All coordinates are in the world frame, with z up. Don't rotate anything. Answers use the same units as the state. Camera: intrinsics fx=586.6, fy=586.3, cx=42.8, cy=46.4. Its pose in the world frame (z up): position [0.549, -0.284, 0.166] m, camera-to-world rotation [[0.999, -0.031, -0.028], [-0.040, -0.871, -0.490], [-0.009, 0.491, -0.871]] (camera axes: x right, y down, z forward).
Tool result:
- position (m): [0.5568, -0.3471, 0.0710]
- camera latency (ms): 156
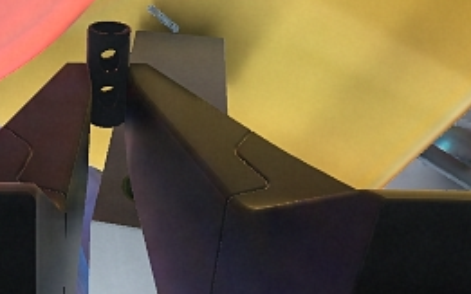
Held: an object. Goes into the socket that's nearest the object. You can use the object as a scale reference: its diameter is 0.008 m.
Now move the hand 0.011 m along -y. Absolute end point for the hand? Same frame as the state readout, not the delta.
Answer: [0.5568, -0.3581, 0.0710]
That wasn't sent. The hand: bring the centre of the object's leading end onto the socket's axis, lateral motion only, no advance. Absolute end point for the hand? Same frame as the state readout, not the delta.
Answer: [0.5665, -0.3473, 0.0679]
